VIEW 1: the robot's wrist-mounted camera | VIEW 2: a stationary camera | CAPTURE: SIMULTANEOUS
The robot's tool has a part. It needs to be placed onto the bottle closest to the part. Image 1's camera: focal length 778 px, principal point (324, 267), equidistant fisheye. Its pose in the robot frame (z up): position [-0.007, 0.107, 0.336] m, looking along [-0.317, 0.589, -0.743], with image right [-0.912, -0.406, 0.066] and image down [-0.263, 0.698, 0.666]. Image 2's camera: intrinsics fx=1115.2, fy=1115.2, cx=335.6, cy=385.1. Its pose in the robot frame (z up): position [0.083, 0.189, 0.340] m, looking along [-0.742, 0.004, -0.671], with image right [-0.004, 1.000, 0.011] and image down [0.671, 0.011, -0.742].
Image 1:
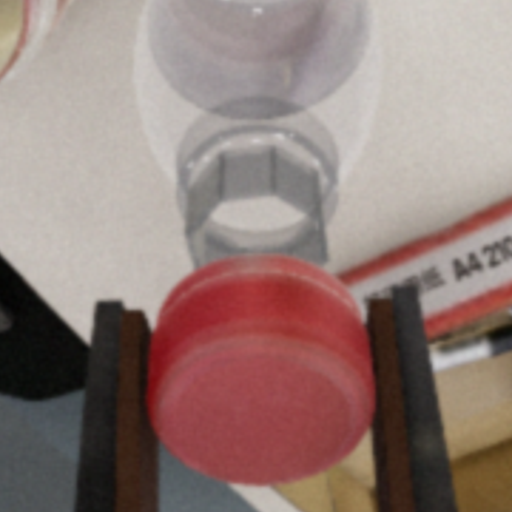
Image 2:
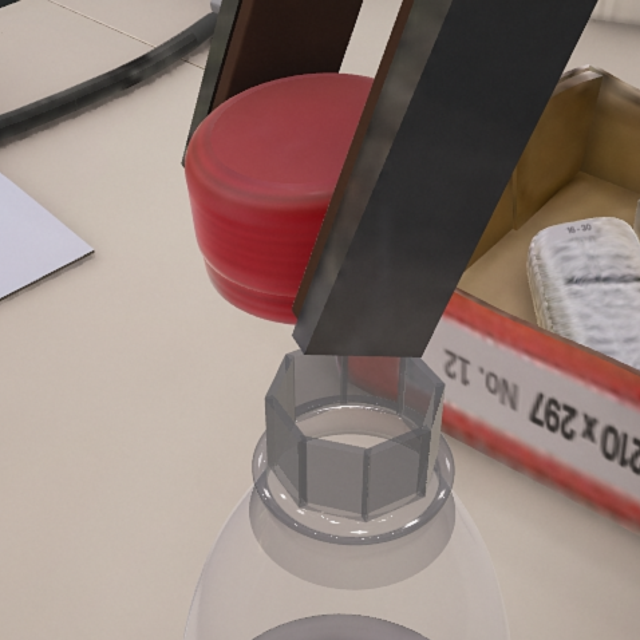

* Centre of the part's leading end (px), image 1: (259, 337)
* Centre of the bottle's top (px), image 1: (257, 248)
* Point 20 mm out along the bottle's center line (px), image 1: (257, 327)
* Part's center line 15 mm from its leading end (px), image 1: (261, 407)
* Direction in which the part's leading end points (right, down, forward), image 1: [-0.08, -0.58, 0.81]
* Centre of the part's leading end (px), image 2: (325, 248)
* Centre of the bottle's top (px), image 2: (356, 390)
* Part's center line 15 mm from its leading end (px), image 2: (312, 150)
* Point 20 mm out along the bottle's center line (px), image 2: (359, 282)
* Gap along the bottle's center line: 27 mm
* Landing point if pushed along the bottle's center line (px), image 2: (324, 397)
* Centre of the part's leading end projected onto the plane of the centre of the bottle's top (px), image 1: (258, 226)
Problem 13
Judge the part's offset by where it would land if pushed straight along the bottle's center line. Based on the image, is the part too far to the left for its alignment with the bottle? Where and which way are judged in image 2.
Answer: Yes
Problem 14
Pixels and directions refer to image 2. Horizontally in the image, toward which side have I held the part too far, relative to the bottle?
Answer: The left.
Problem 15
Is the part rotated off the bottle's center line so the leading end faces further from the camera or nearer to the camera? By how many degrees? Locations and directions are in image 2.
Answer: Further, 2°
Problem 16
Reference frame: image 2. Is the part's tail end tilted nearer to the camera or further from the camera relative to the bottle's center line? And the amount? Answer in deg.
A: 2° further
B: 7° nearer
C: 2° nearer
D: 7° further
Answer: C
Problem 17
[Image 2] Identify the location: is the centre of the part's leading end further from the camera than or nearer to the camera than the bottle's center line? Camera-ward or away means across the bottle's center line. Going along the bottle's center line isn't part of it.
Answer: Nearer
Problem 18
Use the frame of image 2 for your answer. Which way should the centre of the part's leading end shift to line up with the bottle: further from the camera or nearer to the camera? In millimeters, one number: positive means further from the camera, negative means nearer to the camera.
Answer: 2
